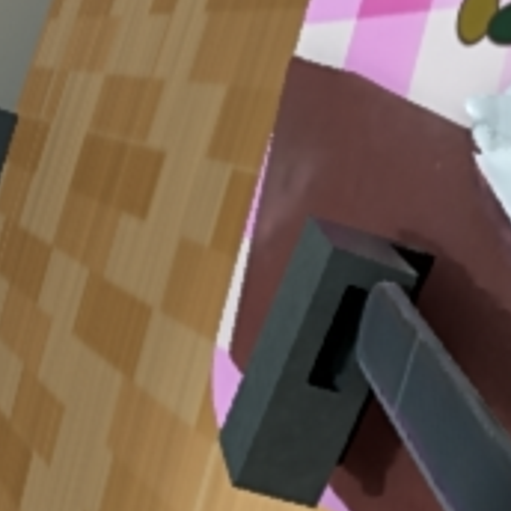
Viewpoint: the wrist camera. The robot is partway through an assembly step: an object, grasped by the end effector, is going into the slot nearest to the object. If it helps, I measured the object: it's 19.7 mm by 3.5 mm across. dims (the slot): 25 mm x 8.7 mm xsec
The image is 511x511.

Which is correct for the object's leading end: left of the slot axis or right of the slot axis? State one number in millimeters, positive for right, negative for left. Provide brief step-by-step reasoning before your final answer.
Leading end at (370, 310), slot at (344, 339)
Gap along the axis ≈ 0.9 mm
Pushed straight in, it lands at (369, 309)
Its miss has a component of 25.8 px right
Scale that way ≈ 4.44 px/mm
Offset = 25.8 / 4.44 = 5.8 mm
Answer: 5.8
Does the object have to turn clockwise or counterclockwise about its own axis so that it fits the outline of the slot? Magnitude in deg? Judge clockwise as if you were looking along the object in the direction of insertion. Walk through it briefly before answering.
Across its leading end, its midline runs from (362, 336) to (378, 285)
Matched to the slot, that would run from (358, 335) to (381, 285)
So it's rolled about 7° counterclockwise
Answer: 7° clockwise
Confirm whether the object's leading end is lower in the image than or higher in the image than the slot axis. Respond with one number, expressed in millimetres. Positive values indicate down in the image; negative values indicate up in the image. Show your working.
Leading end at (370, 310), slot at (344, 339)
Gap along the axis ≈ 0.9 mm
Pushed straight in, it lands at (369, 309)
Its miss has a component of 27.7 px up in the image
Scale that way ≈ 4.2 px/mm
Offset = 27.7 / 4.2 = 6.6 mm
Answer: -6.6
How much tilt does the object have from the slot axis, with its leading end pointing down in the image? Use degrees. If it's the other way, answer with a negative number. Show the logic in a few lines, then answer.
Leading end at (370, 310)
50 mm back along its center line: (443, 423)
If it were straight, that would be at (438, 403)
The difference has a component of 21.2 px down in the image
At about 4.94 px/mm, that's 21.2 / 4.94 = 4.3 mm
Its tail end leans asin(4.3 / 50) = 5° that way, so its leading end points up in the image
Answer: -5
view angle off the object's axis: 29°
